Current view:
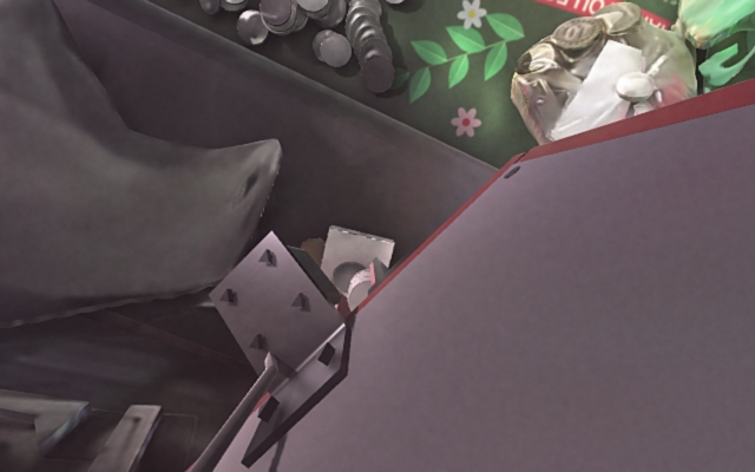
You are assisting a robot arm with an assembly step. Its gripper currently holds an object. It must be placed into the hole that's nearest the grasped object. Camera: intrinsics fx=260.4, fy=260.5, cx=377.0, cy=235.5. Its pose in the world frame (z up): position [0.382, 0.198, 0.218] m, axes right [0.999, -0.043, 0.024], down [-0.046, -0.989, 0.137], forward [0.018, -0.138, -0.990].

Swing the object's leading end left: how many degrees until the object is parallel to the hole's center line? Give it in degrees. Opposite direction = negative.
-1
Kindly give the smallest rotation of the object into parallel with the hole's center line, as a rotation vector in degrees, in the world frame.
[0, -1, 0]
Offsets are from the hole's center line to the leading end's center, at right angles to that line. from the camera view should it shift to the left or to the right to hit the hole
to the left
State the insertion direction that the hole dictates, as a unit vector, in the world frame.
[0.00, 0.00, -1.00]
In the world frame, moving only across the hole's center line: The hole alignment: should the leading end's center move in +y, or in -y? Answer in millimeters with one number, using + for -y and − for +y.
-3
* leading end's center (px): (368, 288)
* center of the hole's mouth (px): (350, 280)
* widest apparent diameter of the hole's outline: 41 px
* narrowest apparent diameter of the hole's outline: 38 px
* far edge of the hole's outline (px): (348, 300)
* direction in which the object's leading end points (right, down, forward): [-0.04, -0.14, 0.99]
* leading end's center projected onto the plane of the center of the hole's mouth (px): (368, 284)
